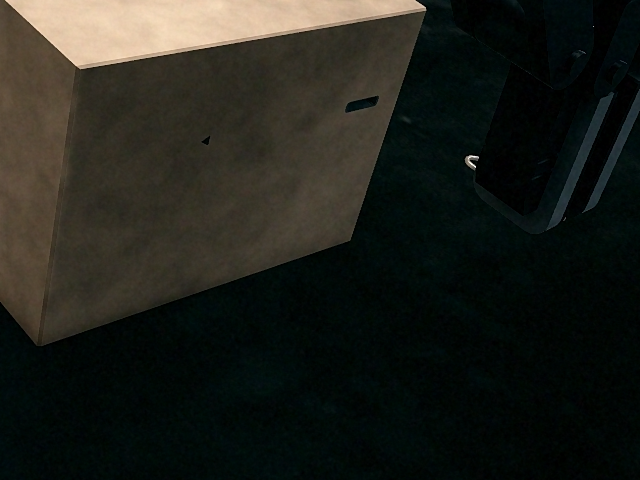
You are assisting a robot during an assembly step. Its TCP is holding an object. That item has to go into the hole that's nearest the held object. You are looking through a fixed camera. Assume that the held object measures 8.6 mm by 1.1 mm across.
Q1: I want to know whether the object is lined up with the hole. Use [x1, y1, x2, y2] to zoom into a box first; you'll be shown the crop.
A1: [340, 20, 550, 230]
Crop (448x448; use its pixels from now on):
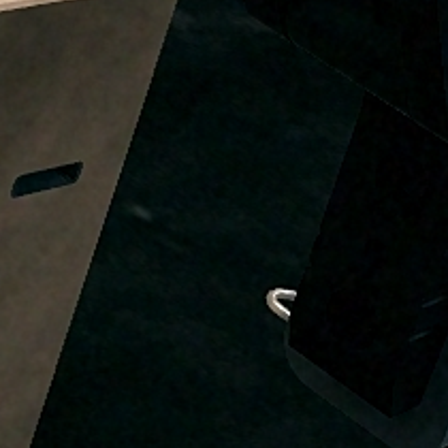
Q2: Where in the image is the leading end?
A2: (274, 291)
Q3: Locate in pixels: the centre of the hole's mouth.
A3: (47, 179)
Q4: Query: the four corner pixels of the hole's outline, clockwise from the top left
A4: (19, 176), (80, 162), (74, 182), (13, 196)
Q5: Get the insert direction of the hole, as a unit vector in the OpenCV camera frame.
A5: [-0.64, -0.57, 0.51]
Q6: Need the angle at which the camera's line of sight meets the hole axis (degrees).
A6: 56.6
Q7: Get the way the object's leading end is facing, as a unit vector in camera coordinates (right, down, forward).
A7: [-0.65, -0.54, 0.53]
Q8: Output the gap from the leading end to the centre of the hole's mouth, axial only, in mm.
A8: 32.1
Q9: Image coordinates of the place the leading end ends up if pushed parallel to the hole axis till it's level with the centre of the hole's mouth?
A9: (84, 147)
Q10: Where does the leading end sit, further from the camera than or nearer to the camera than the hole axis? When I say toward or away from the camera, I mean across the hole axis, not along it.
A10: further
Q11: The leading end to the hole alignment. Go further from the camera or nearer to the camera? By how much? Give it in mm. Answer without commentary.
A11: 2.2 mm nearer
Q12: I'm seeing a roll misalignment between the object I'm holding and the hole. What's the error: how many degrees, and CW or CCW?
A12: 9.3° CW
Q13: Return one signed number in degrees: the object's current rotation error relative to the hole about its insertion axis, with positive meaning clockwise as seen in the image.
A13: 9.3
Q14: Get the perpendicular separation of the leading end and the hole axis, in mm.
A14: 6.1
